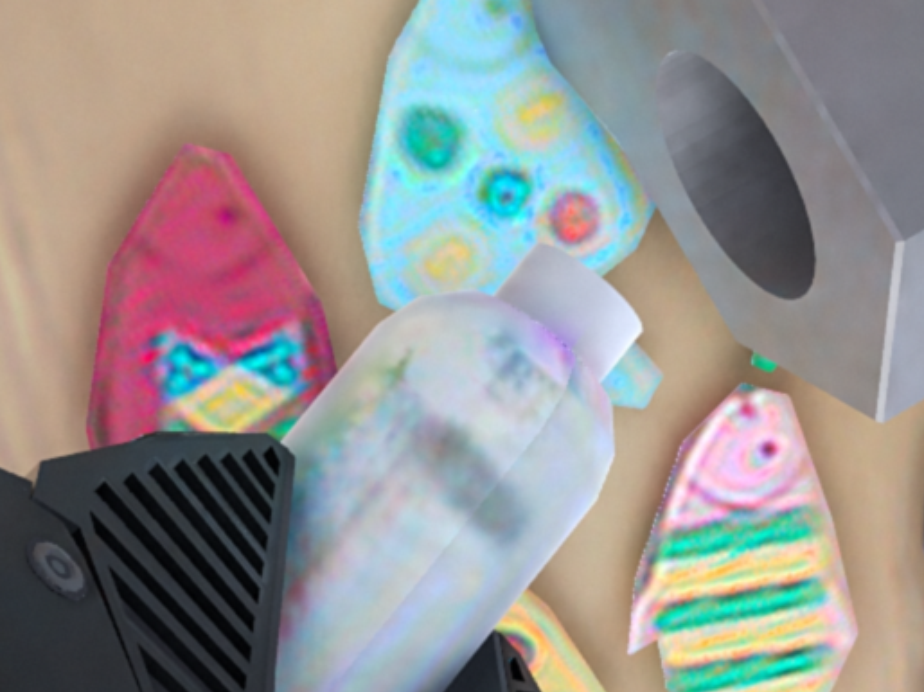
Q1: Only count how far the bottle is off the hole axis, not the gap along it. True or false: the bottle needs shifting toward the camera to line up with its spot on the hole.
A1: False

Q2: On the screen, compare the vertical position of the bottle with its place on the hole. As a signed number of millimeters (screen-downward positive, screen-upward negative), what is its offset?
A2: +2.9 mm

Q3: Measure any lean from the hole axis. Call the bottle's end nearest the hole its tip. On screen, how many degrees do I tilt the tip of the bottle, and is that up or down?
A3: 21°, down

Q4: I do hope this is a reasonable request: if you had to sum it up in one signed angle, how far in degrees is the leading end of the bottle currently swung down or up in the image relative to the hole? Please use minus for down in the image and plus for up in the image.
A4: +21°

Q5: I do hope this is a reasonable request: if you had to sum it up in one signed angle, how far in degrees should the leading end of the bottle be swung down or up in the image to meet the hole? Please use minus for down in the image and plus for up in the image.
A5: -21°
